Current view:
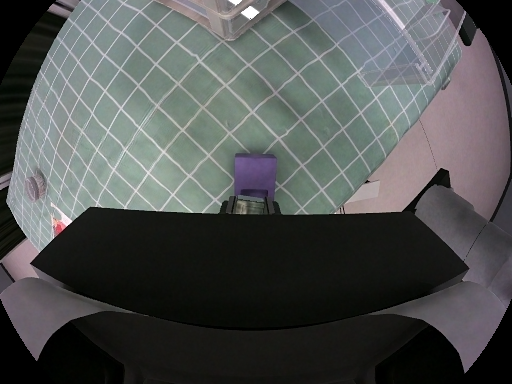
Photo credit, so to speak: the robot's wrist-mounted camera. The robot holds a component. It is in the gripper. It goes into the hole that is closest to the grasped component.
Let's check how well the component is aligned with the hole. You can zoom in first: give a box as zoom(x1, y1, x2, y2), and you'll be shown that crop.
zoom(200, 160, 300, 260)
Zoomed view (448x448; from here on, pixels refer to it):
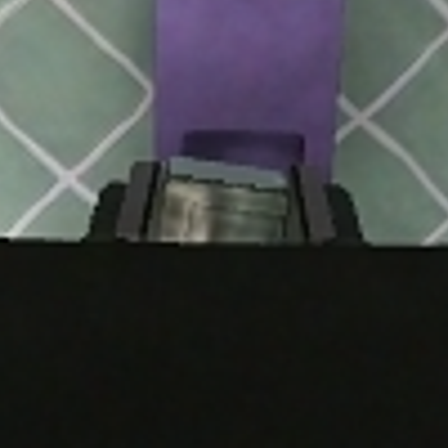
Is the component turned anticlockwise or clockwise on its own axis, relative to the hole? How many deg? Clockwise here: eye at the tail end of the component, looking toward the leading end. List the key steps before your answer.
Across its leading end, its midline runs from [159, 195] to [277, 211]
Matched to the hole, that would run from [158, 202] to [278, 204]
So it's rolled about 8° clockwise
=> 8 deg clockwise
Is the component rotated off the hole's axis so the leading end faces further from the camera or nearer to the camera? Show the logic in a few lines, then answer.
If it were straight, the component would be seen about 25° from end-on
It's seen about 18° from end-on
Its tail end leans 25 - 18 = 7° nearer to the camera, so its leading end points further from the camera
=> further
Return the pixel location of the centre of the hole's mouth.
[242, 173]
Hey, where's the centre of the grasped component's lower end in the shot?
[218, 203]
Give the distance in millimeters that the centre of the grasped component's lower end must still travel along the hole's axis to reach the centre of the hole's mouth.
Unclear from this far: probably 0 to 19 mm. A closer look would settle it.
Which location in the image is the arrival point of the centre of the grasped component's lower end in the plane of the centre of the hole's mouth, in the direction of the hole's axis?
[217, 185]
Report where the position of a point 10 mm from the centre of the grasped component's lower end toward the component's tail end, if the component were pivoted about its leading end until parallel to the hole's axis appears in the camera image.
[220, 220]
